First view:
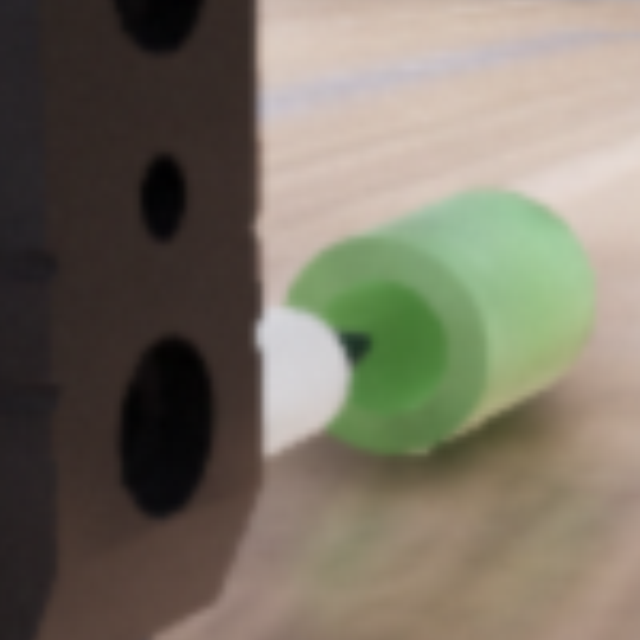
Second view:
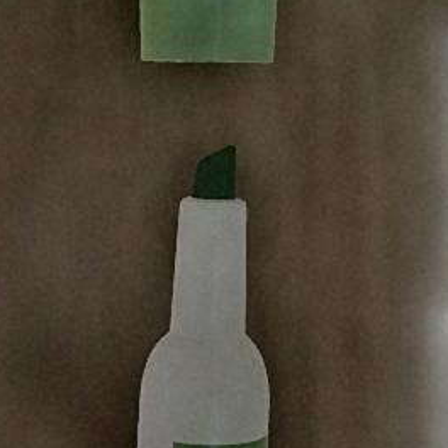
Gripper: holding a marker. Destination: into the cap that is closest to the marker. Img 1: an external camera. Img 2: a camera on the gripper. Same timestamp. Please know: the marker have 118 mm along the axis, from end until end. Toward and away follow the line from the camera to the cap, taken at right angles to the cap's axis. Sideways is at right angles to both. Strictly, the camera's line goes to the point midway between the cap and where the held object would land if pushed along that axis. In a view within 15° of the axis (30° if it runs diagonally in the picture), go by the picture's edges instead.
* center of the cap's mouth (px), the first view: (382, 346)
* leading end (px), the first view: (351, 348)
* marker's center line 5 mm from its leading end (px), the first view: (316, 360)
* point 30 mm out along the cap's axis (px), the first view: (166, 449)
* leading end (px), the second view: (222, 144)
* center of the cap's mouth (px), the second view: (207, 61)
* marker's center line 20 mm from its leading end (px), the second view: (215, 309)
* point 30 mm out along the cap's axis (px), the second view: (201, 307)
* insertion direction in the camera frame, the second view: [0.02, -0.98, -0.22]
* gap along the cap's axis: 9.6 mm
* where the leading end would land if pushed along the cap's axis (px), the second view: (224, 61)
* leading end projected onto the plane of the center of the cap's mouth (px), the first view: (409, 322)
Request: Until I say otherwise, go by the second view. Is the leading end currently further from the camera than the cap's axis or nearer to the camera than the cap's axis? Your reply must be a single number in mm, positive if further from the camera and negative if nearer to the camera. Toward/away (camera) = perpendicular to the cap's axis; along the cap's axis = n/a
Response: -1.8
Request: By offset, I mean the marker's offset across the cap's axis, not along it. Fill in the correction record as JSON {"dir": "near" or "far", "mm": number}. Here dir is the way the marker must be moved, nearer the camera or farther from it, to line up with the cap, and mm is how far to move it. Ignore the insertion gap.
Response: {"dir": "far", "mm": 1.8}
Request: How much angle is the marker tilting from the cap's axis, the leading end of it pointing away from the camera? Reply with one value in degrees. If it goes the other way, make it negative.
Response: 2
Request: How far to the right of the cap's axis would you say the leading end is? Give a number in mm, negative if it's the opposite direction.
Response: 2.1
